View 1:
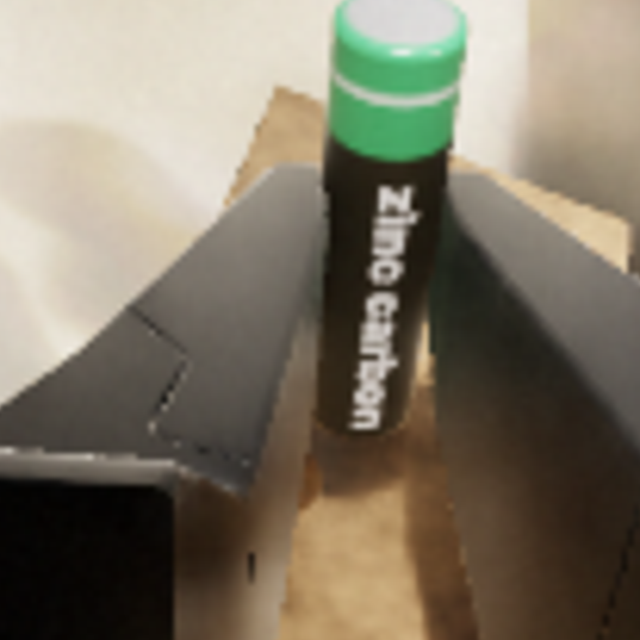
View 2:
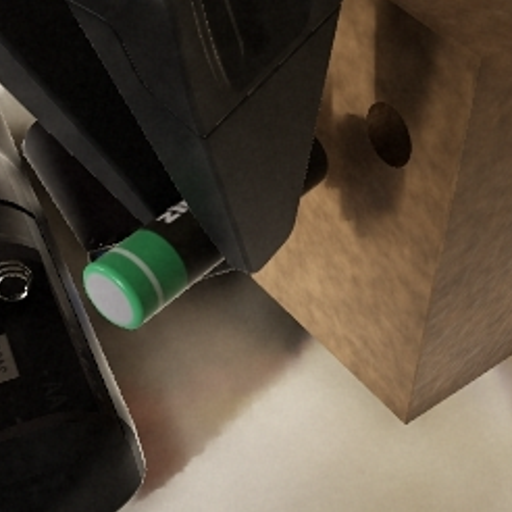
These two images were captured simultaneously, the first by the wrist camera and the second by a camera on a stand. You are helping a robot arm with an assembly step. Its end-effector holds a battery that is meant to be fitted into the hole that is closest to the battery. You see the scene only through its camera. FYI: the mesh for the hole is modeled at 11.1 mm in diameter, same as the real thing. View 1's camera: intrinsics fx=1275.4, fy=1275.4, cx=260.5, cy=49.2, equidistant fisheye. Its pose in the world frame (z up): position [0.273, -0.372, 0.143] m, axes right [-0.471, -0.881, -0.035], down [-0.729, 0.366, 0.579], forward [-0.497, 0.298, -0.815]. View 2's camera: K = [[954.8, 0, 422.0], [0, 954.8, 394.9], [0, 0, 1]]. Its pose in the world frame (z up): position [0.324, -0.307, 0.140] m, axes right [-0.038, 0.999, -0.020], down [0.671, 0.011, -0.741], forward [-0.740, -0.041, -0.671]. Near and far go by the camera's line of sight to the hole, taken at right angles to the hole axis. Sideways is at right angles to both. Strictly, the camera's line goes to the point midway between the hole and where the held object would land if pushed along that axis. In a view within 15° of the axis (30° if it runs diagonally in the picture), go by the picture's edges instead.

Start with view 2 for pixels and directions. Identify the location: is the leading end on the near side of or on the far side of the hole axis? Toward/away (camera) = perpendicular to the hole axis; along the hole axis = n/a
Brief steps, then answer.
View 2: leading end at [308, 150], hole at [388, 135]
View 1: leading end at [356, 409], hole at [269, 471]
Let g be the gap along the axis, d the offset away from view 2's camera, and s the offset downward in view 2
s ≈ -2.9 mm
In view 2 it looks 12.8 mm out along the axis: 0.81 g + 0.58 d + 0.01 s = 12.8
In view 1 it looks 4.6 mm across the axis (right is positive): 0.6 d - 0.8 s = 4.6
Solving: g = 13.1 mm, d = 3.8 mm
Answer: far side
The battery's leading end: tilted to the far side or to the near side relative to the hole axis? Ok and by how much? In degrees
far side, 11 degrees
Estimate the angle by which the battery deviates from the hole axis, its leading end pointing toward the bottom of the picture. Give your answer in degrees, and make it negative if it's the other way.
-10
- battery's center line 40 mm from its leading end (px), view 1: [396, 62]
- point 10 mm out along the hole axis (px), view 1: [299, 415]
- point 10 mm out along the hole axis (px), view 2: [342, 156]
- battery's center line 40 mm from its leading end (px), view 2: [132, 282]
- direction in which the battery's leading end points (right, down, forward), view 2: [0.53, -0.60, 0.60]
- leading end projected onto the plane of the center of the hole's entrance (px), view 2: [369, 123]
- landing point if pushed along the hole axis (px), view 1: [313, 483]
